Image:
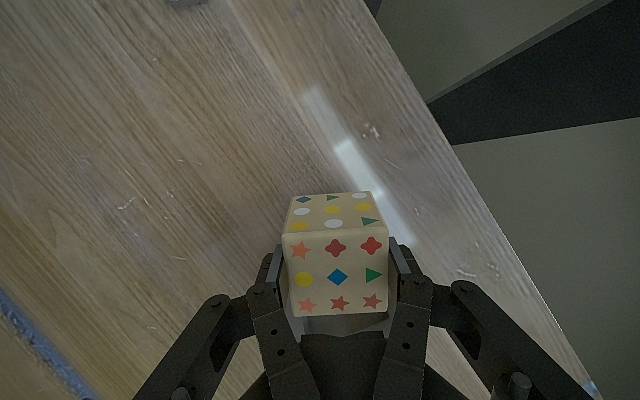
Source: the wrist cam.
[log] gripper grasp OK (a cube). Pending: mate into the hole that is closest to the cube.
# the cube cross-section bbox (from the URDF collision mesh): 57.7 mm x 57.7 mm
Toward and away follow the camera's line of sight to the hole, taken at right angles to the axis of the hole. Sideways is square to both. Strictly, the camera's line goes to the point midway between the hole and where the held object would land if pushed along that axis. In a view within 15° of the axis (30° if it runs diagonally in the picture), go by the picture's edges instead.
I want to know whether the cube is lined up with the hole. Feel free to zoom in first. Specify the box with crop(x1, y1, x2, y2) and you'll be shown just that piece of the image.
crop(250, 150, 480, 380)
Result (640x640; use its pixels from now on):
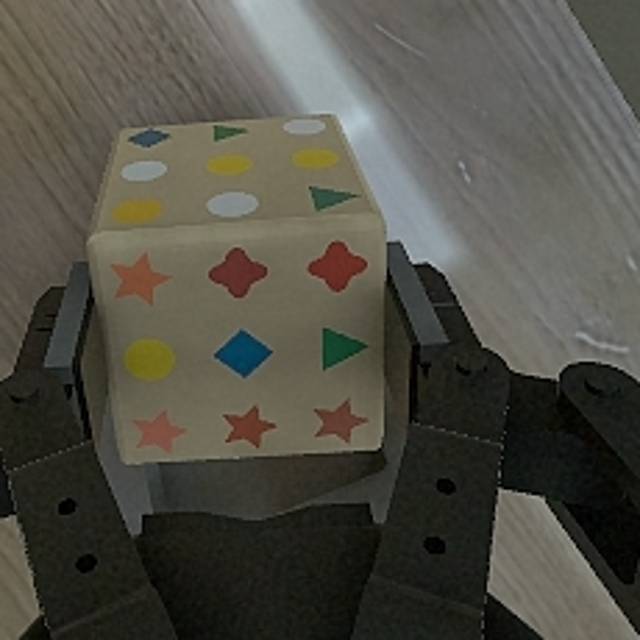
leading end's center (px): (243, 373)
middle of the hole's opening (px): (241, 404)
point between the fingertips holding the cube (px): (238, 292)
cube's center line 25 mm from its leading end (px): (237, 289)
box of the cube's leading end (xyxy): [120, 300, 382, 468]
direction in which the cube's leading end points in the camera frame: [0.08, 0.92, 0.38]
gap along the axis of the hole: 16.1 mm
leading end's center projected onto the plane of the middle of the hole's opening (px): (259, 402)
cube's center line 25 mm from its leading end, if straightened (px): (215, 320)
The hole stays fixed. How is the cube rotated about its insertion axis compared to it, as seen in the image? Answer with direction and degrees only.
clockwise 11 degrees
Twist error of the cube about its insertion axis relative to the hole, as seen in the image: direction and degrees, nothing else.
clockwise 11°
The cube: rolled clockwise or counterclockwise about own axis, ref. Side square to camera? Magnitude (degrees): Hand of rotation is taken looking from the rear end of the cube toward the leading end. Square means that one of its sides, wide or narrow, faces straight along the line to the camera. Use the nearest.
0°
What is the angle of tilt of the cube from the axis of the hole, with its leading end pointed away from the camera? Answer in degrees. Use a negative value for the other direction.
-15
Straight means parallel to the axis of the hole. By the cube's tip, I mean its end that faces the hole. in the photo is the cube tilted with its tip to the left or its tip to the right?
left
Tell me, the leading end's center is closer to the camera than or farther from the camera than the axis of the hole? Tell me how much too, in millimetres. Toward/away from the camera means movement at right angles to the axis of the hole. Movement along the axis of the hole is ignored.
2.4 mm closer
